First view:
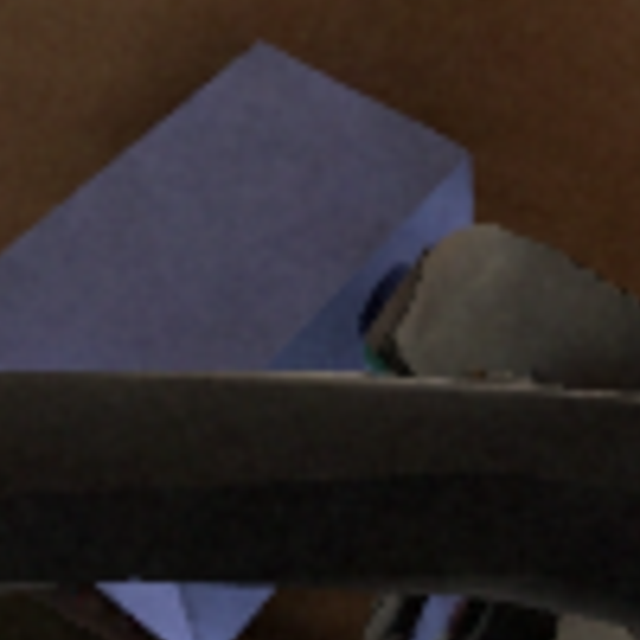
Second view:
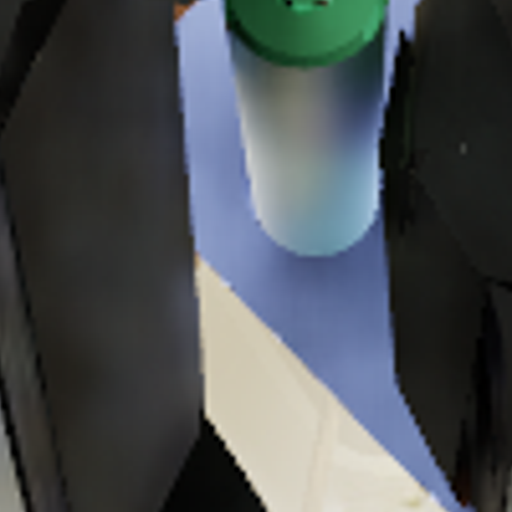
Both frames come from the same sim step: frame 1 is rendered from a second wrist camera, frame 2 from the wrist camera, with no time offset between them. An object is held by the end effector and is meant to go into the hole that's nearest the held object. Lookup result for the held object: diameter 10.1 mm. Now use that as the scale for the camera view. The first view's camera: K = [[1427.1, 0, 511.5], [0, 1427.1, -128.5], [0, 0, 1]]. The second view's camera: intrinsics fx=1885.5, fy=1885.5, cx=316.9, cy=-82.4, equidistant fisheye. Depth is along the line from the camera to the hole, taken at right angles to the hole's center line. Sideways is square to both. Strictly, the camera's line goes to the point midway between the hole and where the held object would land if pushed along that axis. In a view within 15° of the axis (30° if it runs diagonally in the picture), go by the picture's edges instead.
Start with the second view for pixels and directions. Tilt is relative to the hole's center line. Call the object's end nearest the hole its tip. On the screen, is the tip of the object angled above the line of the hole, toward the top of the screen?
No
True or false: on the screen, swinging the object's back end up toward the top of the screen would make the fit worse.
True
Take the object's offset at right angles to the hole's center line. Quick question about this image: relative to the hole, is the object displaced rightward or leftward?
It's displaced rightward.
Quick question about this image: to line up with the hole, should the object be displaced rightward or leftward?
It should be displaced leftward.
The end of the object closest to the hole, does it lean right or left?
It leans left.
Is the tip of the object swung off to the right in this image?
No.
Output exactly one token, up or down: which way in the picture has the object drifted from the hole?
down
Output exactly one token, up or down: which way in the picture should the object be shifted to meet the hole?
up
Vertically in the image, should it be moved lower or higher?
Higher
